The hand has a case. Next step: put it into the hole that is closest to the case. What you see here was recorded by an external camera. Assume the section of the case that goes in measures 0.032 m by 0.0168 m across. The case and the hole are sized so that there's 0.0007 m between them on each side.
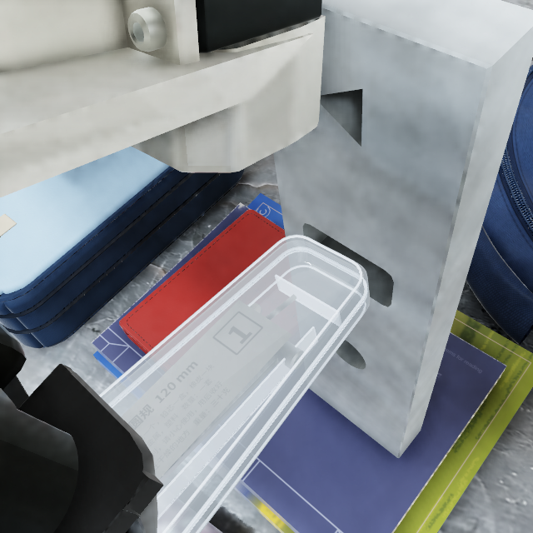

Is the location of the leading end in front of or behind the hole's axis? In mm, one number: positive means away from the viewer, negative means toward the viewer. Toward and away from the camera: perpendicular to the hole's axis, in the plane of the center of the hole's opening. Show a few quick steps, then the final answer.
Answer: Leading end at (334, 262), hole at (346, 264)
Gap along the axis ≈ 2.4 mm
Pushed straight in, it lands at (340, 256)
Its miss has a component of 1.6 px toward the viewer
Scale that way ≈ 1.53 px/mm
Offset = 1.6 / 1.53 = 1.0 mm
=> -1.0
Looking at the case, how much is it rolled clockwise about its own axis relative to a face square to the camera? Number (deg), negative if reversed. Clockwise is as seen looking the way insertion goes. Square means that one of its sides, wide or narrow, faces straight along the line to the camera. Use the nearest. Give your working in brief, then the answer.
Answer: Across its leading end, its midline runs from (301, 244) to (371, 281)
Square to the camera, that would run from (303, 232) to (367, 292)
So it's rolled about 31° anticlockwise
=> -31
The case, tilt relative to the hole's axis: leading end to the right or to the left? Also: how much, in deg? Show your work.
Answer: Leading end at (334, 262)
50 mm back along its center line: (218, 384)
If it were straight, that would be at (216, 383)
The difference has a component of 2.8 px to the right
At about 3.79 px/mm, that's 2.8 / 3.79 = 0.7 mm
Its back end leans asin(0.7 / 50) = 1° that way, so its leading end points to the left
=> 1° left
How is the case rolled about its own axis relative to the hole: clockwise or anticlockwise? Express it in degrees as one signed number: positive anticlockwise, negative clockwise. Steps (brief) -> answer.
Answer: Across its leading end, its midline runs from (301, 244) to (371, 281)
Matched to the hole, that would run from (301, 241) to (371, 284)
So it's rolled about 7° anticlockwise
=> 7
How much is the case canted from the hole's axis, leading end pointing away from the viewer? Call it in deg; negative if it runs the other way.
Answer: 0
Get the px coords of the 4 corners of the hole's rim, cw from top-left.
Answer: (302, 219), (394, 276), (390, 310), (305, 255)
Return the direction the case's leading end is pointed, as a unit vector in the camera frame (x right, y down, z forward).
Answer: [0.66, -0.65, 0.37]
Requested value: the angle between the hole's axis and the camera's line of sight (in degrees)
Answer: 63
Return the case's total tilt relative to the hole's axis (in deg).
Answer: 1
